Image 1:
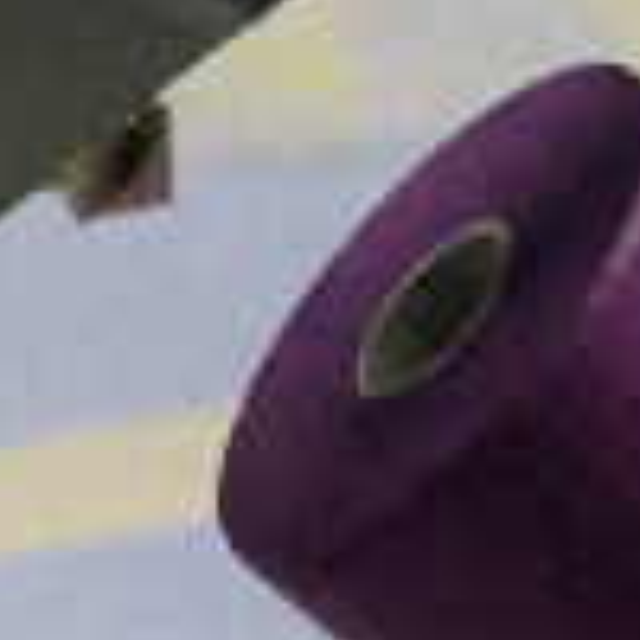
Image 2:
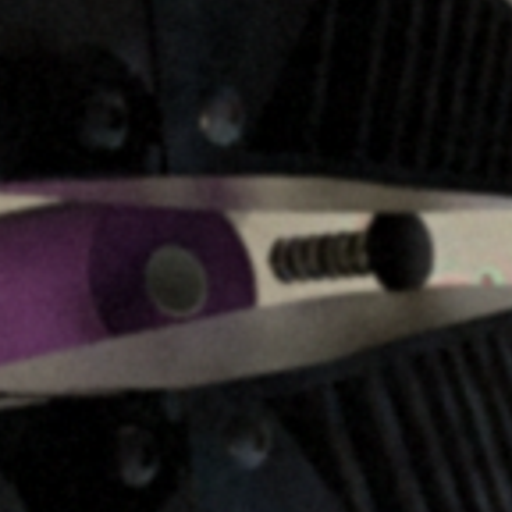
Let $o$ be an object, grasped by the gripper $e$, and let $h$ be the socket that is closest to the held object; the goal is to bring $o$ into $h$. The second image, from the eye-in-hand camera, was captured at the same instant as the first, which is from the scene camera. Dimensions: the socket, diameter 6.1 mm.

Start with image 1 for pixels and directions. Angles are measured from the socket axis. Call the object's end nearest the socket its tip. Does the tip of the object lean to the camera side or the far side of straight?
It leans to the camera side, by 7°.
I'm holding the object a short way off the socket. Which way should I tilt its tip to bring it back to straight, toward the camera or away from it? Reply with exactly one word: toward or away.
away
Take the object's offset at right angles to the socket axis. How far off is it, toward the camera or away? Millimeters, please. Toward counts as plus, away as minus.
-1.4 mm
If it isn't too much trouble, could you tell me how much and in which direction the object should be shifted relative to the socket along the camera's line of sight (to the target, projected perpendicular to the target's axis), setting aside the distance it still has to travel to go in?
1.4 mm toward the camera
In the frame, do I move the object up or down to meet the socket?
up
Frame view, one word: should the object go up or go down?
up
